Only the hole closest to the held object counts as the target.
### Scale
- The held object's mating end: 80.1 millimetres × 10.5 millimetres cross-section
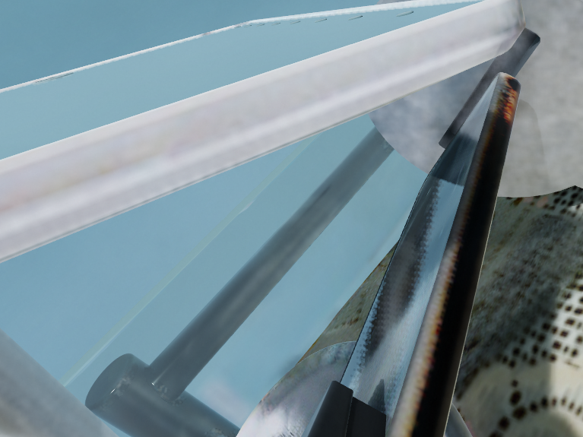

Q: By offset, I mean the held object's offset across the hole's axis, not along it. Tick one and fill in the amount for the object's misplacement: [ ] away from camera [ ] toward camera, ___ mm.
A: Away from camera, 11.1 mm
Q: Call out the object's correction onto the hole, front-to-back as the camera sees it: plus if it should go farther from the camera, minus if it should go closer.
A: -11.1 mm
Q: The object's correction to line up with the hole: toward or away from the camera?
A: Toward
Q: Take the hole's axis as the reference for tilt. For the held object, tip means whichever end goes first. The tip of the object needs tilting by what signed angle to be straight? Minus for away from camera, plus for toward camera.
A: +4.2°
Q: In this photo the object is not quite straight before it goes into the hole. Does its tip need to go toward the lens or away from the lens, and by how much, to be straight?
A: Toward the lens, 4.2°
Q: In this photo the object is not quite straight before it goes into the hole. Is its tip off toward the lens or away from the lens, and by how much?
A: Away from the lens, 4.2°
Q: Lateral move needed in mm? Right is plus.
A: 1.2 mm
